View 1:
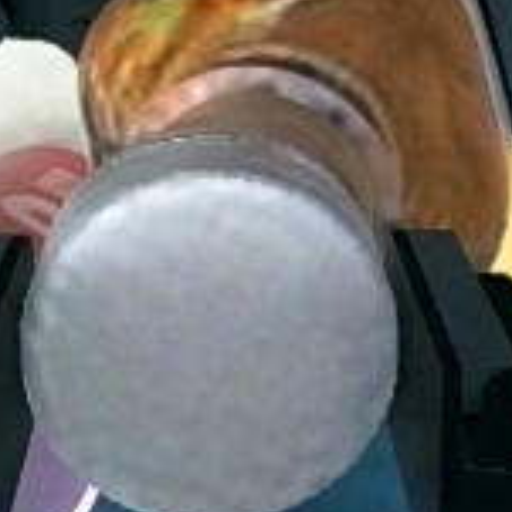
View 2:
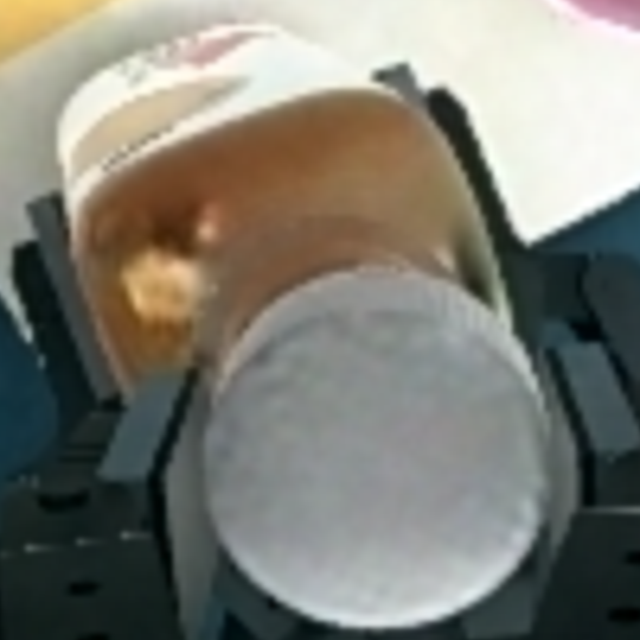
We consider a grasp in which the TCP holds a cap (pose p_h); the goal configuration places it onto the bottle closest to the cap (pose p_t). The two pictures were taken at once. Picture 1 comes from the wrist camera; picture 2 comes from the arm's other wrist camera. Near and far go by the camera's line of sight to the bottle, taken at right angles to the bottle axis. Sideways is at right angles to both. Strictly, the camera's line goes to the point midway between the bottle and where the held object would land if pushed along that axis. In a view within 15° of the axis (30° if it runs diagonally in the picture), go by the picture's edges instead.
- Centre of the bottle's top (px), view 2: (349, 380)
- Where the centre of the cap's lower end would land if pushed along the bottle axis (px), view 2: (348, 379)
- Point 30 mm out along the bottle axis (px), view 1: (183, 336)
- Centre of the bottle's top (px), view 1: (239, 237)
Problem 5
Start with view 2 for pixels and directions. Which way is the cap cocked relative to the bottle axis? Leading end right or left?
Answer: Right
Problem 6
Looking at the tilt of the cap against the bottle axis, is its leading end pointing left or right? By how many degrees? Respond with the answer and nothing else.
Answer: 12 degrees right
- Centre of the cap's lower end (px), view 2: (378, 423)
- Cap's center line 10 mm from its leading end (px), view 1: (210, 328)
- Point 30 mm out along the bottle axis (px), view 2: (402, 458)
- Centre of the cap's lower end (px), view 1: (210, 292)
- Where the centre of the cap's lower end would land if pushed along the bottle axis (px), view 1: (241, 237)
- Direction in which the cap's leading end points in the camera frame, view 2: [0.03, -0.27, 0.96]
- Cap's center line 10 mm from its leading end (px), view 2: (377, 454)
